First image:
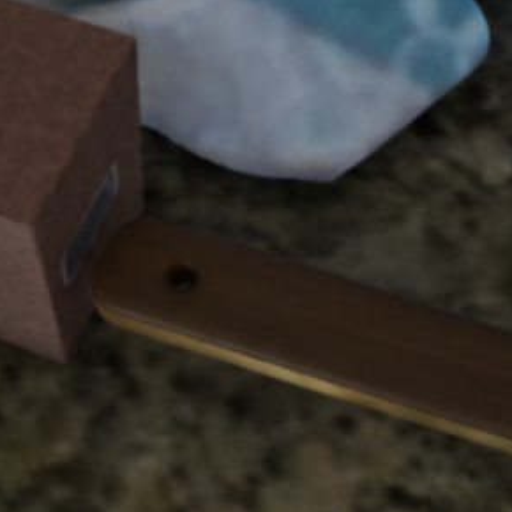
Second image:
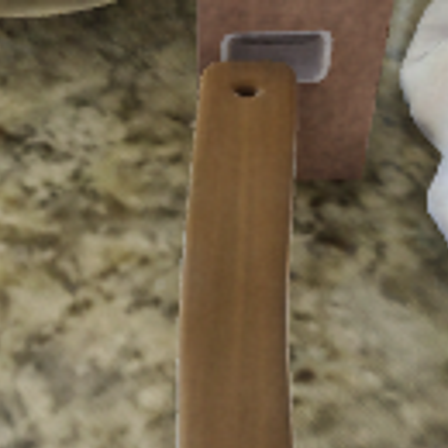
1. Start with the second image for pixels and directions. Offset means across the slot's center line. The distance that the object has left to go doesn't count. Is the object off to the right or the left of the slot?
It's off to the left.
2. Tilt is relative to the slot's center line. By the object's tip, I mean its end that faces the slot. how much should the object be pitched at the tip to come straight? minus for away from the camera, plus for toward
+6°
